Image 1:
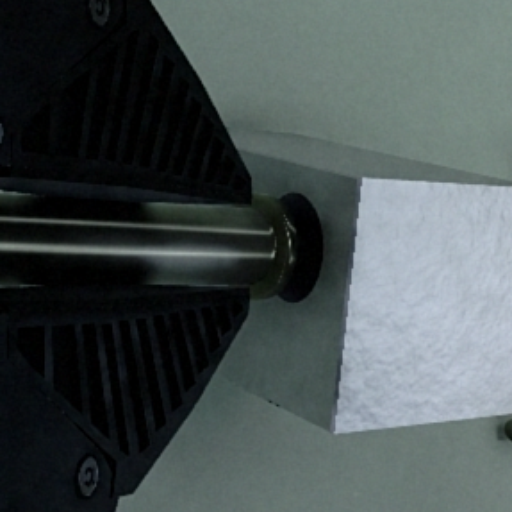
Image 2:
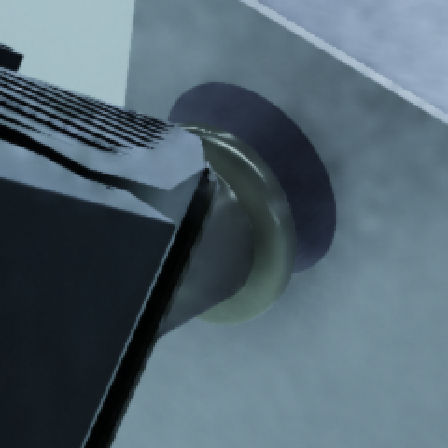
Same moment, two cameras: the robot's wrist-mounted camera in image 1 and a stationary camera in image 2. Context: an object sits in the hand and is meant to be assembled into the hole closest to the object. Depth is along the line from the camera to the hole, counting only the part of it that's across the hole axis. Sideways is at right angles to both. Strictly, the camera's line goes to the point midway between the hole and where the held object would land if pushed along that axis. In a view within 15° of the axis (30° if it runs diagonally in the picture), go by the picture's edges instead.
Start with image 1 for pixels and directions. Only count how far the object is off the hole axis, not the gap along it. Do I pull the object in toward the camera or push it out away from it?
Pull it in toward the camera, 1.7 mm.

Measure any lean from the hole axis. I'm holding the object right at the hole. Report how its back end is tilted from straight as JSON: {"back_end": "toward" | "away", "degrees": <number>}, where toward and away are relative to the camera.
{"back_end": "toward", "degrees": 10.9}

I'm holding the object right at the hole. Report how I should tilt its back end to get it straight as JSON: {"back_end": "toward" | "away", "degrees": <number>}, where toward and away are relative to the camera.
{"back_end": "away", "degrees": 10.9}

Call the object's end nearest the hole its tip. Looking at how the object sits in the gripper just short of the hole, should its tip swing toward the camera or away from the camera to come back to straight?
Its tip should swing 10.9° toward the camera.
